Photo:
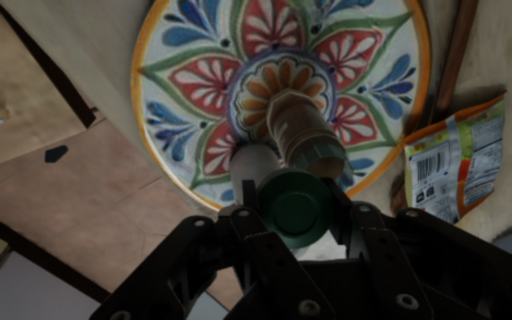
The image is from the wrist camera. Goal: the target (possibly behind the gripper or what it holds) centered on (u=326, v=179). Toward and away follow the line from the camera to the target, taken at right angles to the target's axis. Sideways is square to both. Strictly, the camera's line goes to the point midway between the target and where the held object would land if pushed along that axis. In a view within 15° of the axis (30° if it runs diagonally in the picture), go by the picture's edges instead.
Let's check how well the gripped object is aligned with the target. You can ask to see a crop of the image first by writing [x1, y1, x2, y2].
[150, 70, 390, 310]
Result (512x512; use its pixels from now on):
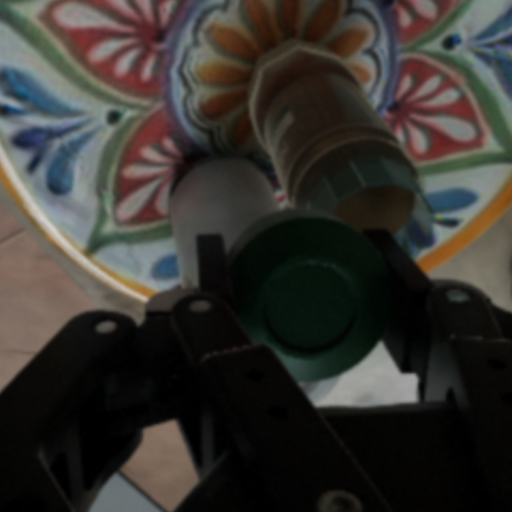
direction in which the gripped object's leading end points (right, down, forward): [-0.06, -0.17, 0.98]
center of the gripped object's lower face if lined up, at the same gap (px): (395, 267)
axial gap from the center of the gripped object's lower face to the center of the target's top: 15.6 mm
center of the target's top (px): (376, 232)
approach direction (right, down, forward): [-0.12, -0.53, 0.84]
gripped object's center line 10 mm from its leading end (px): (304, 295)
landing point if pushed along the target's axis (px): (285, 246)
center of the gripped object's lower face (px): (297, 282)
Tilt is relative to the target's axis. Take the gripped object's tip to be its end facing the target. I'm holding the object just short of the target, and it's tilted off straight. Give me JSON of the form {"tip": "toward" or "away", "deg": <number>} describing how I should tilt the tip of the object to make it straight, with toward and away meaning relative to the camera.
{"tip": "toward", "deg": 22}
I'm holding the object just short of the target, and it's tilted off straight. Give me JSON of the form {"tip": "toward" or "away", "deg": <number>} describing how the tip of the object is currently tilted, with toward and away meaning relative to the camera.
{"tip": "away", "deg": 22}
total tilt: 23 degrees
